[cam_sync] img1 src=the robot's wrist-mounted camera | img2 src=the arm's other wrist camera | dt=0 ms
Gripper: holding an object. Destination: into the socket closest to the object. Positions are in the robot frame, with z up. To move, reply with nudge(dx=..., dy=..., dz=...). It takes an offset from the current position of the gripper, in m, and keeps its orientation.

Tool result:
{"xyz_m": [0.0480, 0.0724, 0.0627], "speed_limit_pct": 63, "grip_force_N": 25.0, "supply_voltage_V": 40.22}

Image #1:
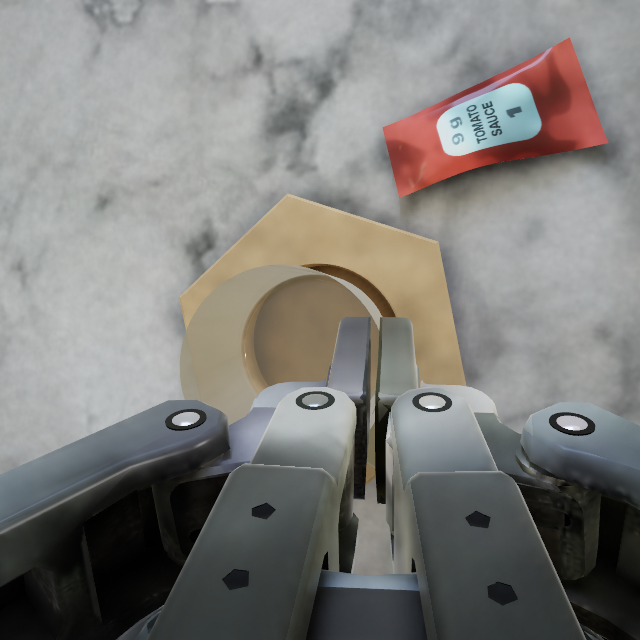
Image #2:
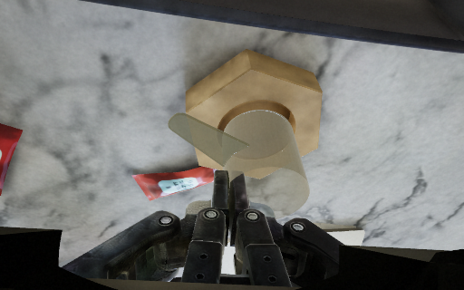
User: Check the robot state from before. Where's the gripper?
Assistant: [0.0480, 0.0724, 0.0627]

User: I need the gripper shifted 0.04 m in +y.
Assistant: nudge(dx=0.0000, dy=0.0400, dz=0.0000)
